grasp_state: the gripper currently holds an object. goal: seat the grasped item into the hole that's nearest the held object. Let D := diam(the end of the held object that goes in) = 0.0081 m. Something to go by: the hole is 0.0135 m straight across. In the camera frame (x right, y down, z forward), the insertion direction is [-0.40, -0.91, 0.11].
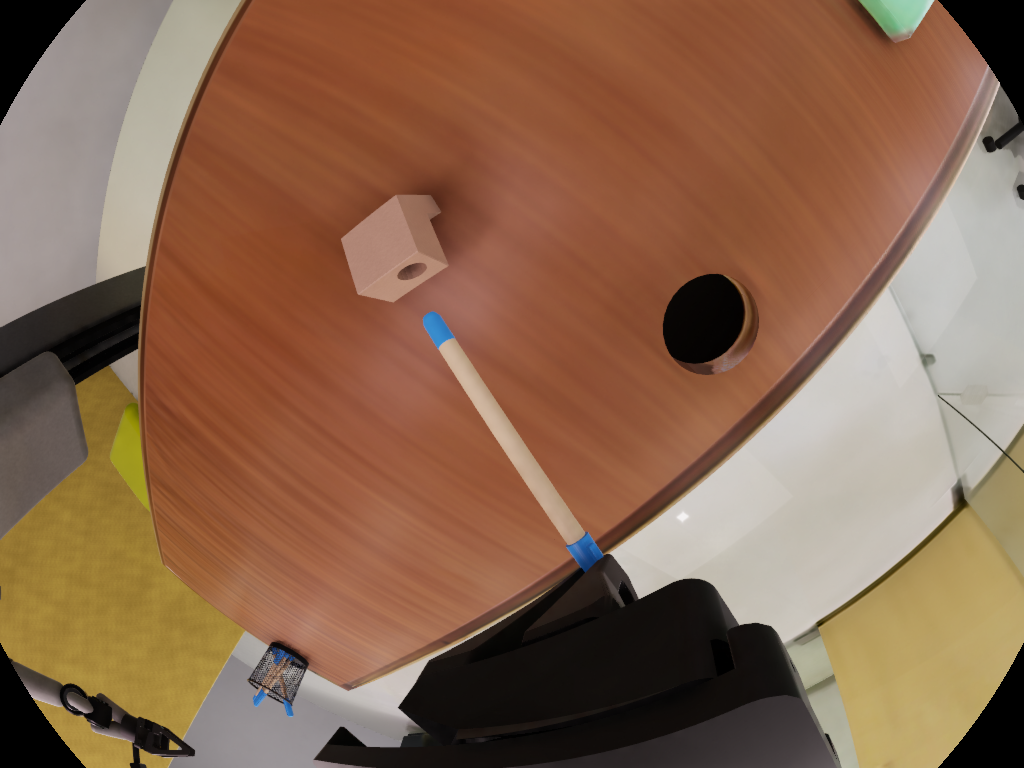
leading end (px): (429, 316)
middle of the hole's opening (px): (412, 271)
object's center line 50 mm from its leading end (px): (496, 420)
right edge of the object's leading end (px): (436, 311)
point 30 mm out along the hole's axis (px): (436, 333)
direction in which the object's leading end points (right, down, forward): [-0.55, -0.81, 0.18]
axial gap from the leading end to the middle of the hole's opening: 22.9 mm
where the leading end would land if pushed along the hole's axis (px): (410, 269)

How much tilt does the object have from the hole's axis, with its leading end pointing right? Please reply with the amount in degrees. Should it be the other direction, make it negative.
-10

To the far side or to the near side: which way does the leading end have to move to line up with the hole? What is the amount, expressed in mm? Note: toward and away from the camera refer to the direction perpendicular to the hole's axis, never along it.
far side, 2.8 mm

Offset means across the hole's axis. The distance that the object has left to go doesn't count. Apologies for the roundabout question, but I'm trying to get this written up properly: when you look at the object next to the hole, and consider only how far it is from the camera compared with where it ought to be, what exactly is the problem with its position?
It's too close to the camera

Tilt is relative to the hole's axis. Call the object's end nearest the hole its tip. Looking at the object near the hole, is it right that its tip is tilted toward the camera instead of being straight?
No

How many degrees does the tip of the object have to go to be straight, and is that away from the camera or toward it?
6°, toward the camera
